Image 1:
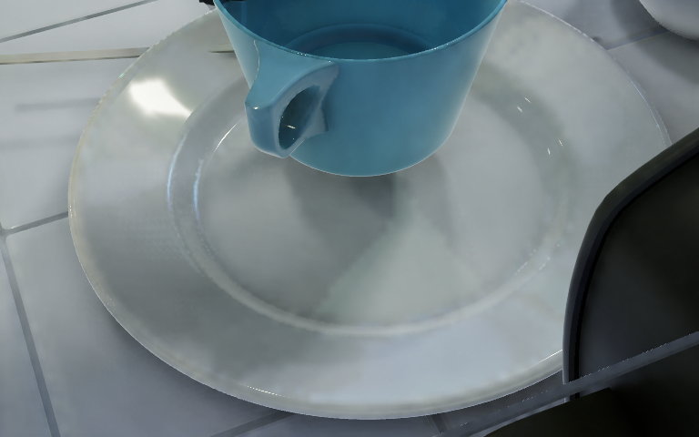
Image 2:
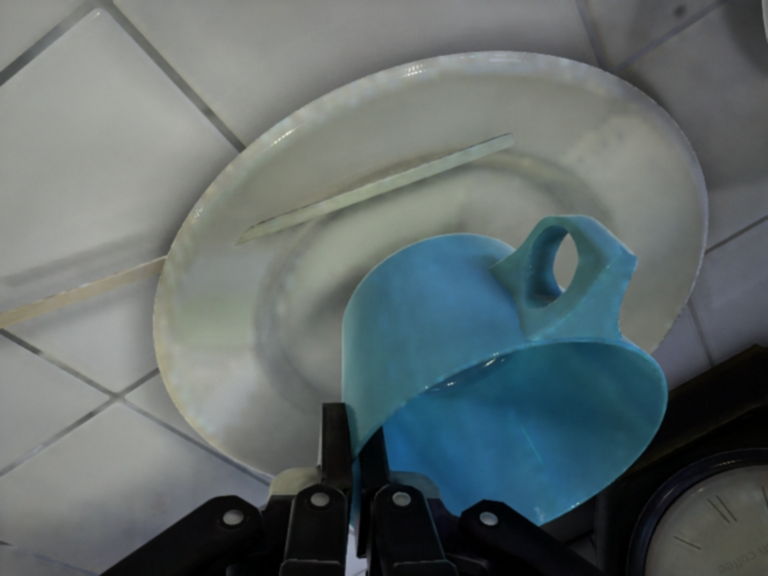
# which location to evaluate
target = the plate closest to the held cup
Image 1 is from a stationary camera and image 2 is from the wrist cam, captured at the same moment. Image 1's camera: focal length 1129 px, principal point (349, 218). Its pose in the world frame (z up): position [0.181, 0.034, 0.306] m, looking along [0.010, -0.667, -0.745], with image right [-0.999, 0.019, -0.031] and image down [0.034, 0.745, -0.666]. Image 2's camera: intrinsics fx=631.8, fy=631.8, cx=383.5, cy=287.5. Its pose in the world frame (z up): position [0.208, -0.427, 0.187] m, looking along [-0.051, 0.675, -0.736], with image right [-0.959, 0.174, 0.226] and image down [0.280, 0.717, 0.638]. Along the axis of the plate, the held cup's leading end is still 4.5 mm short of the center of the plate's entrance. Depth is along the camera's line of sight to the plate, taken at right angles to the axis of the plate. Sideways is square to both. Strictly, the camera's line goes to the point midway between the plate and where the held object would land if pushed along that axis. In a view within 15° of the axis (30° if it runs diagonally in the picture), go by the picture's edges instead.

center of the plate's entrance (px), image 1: (370, 153)
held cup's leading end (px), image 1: (359, 109)
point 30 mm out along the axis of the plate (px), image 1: (369, 89)
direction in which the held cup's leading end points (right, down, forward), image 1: [0.01, 0.66, 0.75]
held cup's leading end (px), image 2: (437, 310)
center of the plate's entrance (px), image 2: (448, 333)
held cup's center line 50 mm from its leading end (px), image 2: (489, 421)
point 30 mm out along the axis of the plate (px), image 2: (473, 392)
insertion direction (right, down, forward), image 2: [-0.23, -0.64, 0.74]
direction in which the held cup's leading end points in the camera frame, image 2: [-0.25, -0.64, 0.73]
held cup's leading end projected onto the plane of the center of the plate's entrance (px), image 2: (434, 301)
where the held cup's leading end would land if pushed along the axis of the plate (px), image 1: (359, 118)

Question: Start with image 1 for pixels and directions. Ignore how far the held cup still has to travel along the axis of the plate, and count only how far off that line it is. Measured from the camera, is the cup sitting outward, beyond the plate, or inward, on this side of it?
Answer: Outward

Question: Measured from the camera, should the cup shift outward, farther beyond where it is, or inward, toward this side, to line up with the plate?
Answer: Inward

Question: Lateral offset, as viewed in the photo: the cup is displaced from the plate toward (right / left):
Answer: Left

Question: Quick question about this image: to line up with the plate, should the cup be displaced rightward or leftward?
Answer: It should be displaced rightward.

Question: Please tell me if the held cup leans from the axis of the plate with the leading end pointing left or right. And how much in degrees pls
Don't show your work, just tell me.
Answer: left, 1°

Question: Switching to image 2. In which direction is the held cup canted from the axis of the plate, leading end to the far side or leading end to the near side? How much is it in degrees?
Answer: near side, 1°
